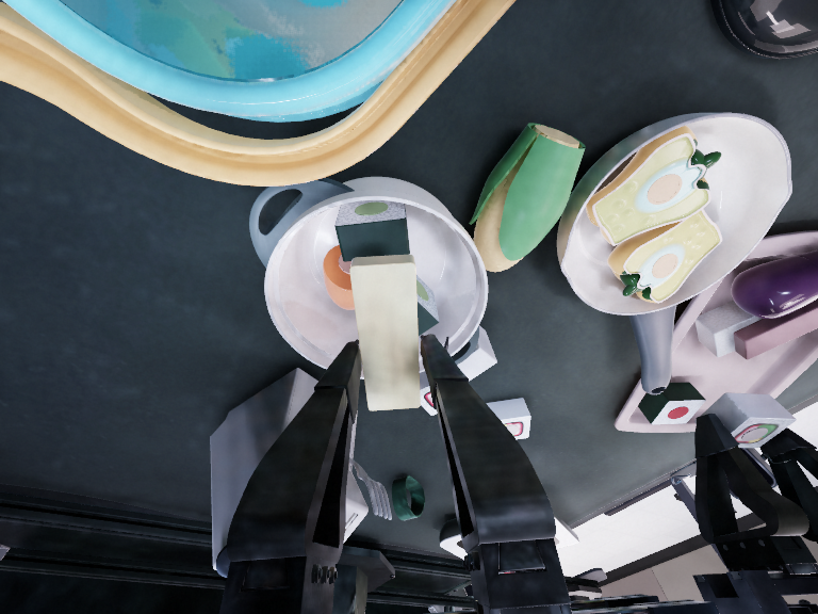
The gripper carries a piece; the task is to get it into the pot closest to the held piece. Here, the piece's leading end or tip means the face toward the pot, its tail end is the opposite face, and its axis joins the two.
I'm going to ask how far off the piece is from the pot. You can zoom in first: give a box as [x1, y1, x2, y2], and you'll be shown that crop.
[170, 0, 600, 430]
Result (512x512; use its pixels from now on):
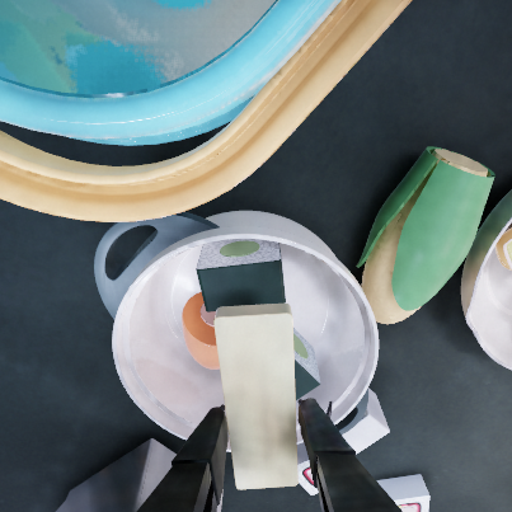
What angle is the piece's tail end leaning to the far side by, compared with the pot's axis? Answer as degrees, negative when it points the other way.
-8
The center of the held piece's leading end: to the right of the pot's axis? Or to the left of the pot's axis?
right
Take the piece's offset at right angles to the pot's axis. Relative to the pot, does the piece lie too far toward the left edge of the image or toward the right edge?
It lies too far toward the right edge.
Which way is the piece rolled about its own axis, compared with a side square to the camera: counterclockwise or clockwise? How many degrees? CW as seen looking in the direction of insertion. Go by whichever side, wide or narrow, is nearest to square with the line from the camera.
4° counterclockwise
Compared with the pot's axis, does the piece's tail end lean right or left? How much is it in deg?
1° left
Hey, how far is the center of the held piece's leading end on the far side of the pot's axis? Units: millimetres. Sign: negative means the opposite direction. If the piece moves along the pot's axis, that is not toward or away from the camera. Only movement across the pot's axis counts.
-4.7
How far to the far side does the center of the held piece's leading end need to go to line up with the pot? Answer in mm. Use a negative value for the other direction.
4.7
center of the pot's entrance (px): (249, 364)
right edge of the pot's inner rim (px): (373, 364)
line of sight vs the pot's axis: 36°
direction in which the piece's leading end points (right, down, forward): [-0.05, -0.48, 0.88]
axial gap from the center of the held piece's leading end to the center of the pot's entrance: 28.2 mm
